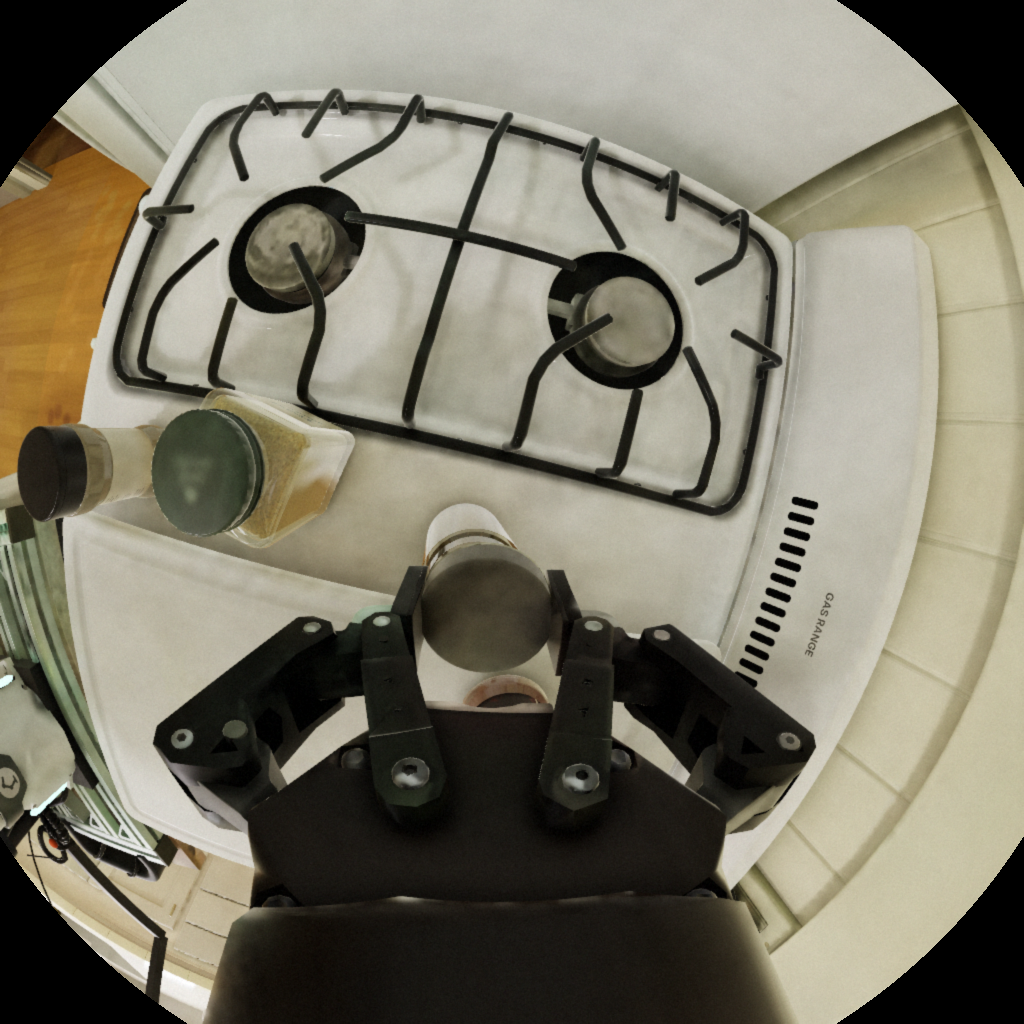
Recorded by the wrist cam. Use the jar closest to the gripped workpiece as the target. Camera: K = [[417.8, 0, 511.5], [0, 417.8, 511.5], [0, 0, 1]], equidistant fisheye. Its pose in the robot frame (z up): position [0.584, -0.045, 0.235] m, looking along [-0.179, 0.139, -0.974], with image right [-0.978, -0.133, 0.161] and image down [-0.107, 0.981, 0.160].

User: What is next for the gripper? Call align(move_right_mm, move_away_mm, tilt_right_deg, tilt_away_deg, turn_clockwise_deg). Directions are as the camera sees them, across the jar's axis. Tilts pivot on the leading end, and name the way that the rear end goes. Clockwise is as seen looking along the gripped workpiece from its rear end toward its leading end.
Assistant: align(-2.4, -0.8, 8, -6, 0)
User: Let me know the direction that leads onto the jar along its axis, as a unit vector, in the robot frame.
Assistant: [0.00, 0.00, -1.00]
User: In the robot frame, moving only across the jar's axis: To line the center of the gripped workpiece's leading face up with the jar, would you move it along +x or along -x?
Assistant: +x
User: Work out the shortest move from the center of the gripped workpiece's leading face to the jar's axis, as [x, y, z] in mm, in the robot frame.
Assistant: [2.6, 0.1, 0.0]
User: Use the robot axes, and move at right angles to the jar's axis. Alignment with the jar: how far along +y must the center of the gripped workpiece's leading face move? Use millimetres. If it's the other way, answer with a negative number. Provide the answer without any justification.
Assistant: 0
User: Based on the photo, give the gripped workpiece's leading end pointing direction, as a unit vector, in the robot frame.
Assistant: [-0.09, -0.15, -0.98]
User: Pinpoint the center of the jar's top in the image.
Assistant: (477, 592)
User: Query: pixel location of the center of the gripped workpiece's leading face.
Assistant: (486, 601)
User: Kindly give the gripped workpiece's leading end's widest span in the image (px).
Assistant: 127 px
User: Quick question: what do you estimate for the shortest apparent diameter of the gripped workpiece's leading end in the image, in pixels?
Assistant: 110 px
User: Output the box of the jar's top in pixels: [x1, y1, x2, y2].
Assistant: [424, 541, 529, 639]
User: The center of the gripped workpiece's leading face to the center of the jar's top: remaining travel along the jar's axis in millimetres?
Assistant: 8 mm
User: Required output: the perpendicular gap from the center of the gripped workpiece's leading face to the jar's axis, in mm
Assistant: 3 mm
